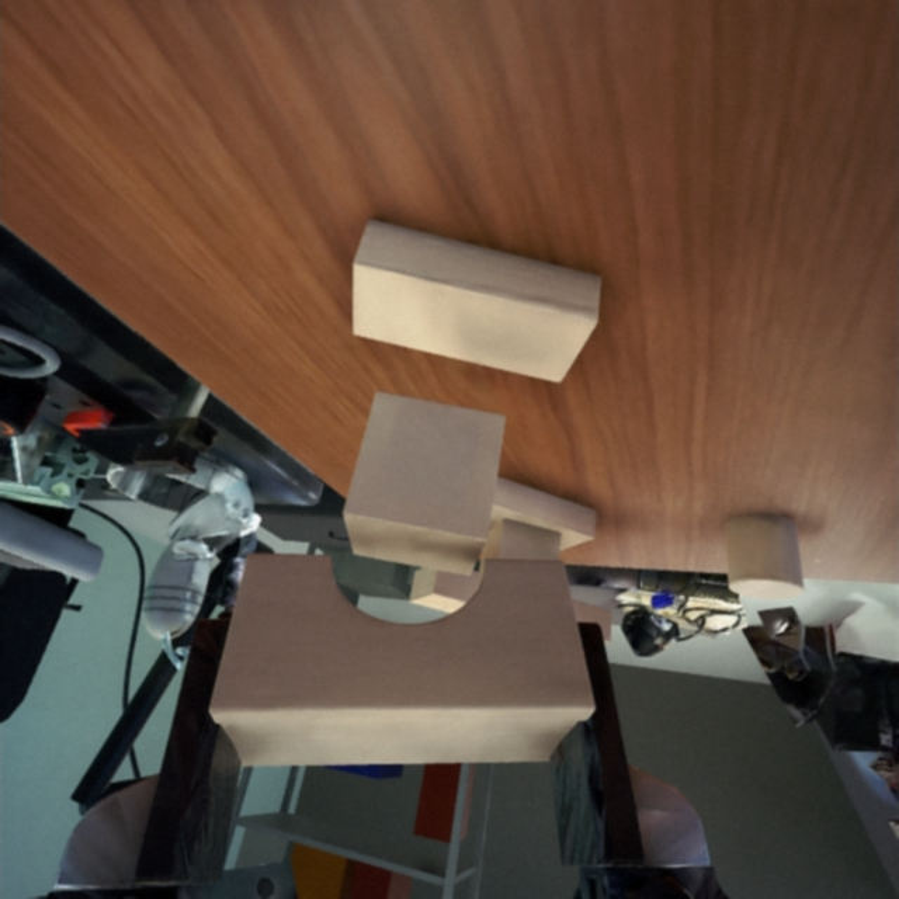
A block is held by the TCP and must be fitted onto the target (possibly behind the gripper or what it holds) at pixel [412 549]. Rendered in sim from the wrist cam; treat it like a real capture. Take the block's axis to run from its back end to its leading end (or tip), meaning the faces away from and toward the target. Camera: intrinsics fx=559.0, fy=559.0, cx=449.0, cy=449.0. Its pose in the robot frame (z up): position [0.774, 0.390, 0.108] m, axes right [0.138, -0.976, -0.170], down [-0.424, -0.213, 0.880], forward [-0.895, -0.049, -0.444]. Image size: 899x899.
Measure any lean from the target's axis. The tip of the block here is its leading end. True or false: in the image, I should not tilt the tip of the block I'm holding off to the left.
True
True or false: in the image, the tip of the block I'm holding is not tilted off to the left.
False
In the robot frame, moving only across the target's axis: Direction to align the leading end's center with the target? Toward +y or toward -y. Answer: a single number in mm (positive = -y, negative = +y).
-1
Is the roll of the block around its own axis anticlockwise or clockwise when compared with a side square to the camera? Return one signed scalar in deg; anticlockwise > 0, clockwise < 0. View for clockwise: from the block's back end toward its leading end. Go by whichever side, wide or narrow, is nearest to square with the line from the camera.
-2
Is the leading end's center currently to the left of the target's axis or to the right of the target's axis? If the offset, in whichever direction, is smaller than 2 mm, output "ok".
ok
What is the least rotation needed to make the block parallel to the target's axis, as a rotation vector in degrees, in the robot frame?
[-9, -19, 0]
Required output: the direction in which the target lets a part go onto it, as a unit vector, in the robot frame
[0.00, 0.00, -1.00]
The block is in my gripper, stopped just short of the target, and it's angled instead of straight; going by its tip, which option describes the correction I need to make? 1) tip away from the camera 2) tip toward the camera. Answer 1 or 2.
2
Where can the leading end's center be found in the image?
(406, 593)
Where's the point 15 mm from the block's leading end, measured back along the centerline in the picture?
(405, 664)
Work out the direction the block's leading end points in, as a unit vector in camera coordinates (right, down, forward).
[-0.04, -0.72, 0.69]
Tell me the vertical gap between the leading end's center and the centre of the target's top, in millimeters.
10
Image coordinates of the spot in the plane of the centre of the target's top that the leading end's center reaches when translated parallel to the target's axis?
(415, 549)
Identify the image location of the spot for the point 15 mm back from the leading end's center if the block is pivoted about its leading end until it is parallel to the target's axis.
(390, 668)
